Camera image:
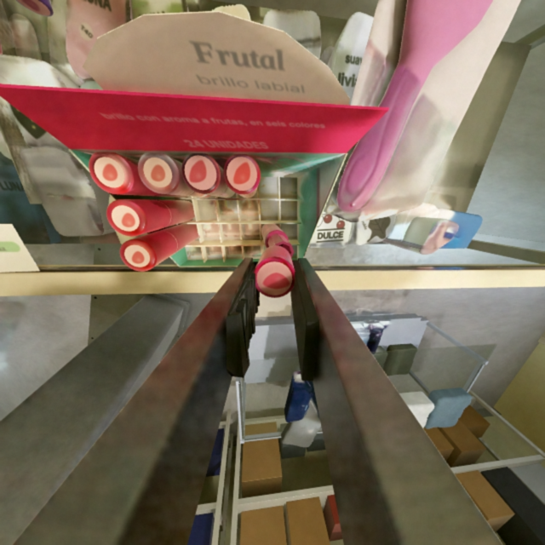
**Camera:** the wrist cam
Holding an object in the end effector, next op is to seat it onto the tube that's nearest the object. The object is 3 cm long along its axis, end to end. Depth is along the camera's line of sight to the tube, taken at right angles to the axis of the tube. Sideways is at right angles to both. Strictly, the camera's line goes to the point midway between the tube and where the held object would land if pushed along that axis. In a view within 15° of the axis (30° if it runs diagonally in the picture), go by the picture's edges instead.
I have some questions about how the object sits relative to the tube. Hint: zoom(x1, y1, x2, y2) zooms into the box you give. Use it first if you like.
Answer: zoom(230, 220, 330, 320)
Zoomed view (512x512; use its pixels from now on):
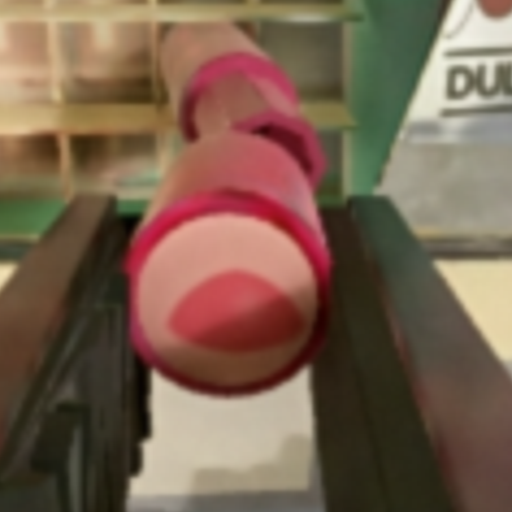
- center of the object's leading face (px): (233, 210)
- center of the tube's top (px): (270, 166)
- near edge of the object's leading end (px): (198, 139)
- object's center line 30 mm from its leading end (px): (227, 301)
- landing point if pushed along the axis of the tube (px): (228, 198)
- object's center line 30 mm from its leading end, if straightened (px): (280, 327)
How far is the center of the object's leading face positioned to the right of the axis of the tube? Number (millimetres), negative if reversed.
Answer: -5.7
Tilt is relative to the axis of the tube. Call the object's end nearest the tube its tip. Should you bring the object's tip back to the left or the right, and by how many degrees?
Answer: The left, 5°
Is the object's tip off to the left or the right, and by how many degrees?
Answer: The right, 5°
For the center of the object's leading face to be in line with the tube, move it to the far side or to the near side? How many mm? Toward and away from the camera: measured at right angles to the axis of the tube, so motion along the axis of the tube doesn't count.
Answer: near side, 1.2 mm
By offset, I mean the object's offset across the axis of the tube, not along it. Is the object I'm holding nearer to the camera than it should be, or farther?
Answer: It's farther than it should be.
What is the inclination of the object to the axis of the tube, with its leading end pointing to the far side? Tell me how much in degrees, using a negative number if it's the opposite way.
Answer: 7
